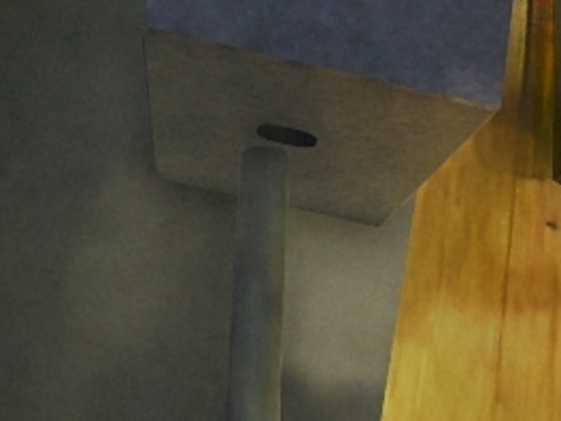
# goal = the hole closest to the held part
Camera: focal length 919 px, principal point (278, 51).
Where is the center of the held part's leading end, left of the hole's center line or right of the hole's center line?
Left
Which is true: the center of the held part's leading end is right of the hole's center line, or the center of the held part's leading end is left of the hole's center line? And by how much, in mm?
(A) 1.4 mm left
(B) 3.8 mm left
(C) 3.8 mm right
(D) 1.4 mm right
B
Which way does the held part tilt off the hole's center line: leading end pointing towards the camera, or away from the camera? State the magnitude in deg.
Away, 15°
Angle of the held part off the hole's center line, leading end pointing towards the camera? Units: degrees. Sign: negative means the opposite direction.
-15
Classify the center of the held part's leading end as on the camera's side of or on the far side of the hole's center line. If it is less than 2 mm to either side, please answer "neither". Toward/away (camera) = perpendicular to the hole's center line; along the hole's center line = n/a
neither
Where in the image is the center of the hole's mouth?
(286, 136)
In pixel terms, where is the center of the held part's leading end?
(265, 155)
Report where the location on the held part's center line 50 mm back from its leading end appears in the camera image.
(253, 386)
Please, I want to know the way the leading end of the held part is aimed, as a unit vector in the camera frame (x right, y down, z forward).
[0.03, -0.80, 0.61]
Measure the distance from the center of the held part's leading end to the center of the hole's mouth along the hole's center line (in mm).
5.3 mm
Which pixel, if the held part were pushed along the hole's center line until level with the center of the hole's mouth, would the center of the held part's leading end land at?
(270, 132)
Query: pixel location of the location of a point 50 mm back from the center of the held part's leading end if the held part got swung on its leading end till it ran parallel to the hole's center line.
(213, 393)
